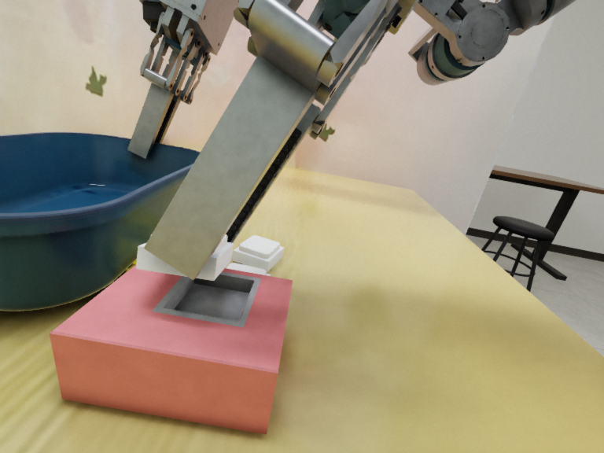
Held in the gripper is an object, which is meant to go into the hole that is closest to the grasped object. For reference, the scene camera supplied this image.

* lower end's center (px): (189, 264)
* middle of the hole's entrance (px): (213, 292)
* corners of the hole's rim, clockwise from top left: (194, 269), (254, 280), (238, 321), (162, 307)
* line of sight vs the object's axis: 72°
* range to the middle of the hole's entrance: 14.5 cm
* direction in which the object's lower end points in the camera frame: [-0.17, 0.98, 0.13]
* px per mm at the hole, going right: 2.2
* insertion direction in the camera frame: [-0.17, 0.92, 0.36]
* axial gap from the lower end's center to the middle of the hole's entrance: 0.0135 m
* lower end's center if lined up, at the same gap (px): (215, 268)
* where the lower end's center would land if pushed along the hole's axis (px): (188, 289)

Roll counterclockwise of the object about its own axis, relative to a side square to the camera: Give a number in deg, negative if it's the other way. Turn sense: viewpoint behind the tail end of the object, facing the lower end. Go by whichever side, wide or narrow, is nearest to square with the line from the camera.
-18

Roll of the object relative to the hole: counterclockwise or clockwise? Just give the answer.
counterclockwise

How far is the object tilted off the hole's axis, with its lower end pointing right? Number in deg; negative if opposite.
-4

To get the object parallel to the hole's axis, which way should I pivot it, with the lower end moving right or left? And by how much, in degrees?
right, 4°

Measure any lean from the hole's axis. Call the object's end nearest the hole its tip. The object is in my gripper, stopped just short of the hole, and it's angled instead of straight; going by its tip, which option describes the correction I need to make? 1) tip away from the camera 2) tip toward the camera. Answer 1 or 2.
1

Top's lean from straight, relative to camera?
13° away from the camera.
